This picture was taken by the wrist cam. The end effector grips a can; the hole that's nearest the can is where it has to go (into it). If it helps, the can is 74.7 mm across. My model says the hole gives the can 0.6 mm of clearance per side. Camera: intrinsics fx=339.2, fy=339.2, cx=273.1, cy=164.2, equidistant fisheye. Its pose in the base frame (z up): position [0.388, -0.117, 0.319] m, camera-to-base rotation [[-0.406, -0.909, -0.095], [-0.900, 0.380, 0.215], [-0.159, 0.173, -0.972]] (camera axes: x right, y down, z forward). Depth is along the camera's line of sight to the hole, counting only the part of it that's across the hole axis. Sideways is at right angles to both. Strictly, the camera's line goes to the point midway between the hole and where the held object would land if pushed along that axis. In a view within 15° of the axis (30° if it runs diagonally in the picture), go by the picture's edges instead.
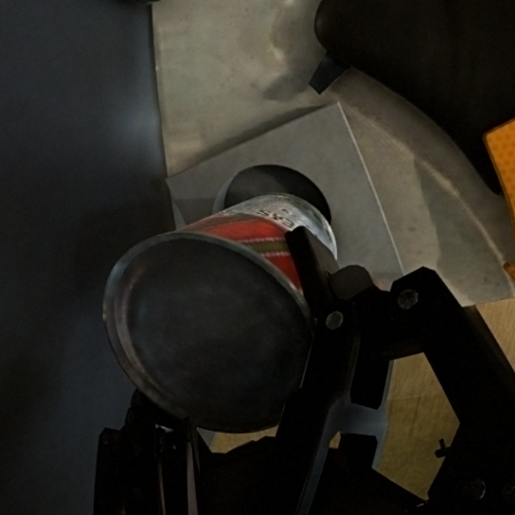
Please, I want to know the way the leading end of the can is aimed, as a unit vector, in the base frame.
[-0.16, 0.01, -0.99]
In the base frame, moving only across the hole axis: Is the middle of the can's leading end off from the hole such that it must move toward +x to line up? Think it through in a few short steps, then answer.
Move to the right ≈ -9.7 mm, along [-0.71, -0.70, 0.00]
Move away from the viewer ≈ -12.8 mm, along [-0.70, 0.71, 0.00]
x: -9.7 × -0.71 + -12.8 × -0.7 = 15.8 mm
Answer: yes
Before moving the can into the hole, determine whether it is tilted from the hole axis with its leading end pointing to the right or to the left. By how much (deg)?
right, 6 degrees
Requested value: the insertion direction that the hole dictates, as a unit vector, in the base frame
[0.00, 0.00, -1.00]
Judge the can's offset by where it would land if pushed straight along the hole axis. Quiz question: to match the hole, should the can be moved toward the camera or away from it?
Toward it
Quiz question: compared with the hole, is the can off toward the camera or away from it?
Away from it
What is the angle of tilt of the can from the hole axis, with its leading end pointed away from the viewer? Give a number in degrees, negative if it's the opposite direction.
7
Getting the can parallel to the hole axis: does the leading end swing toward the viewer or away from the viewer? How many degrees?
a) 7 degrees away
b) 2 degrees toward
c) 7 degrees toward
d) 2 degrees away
c
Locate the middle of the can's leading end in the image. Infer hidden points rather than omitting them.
(275, 252)
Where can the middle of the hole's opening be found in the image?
(270, 224)
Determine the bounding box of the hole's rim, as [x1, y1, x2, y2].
[212, 164, 331, 277]
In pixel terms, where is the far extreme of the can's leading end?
(252, 301)
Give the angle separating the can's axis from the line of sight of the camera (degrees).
20 degrees
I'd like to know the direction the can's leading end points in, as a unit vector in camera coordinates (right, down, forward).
[0.21, -0.02, 0.98]
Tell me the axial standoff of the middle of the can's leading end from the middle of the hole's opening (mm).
8.1 mm
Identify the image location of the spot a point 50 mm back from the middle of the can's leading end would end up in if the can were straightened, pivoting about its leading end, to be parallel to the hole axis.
(259, 295)
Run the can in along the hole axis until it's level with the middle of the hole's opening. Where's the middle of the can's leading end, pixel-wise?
(277, 247)
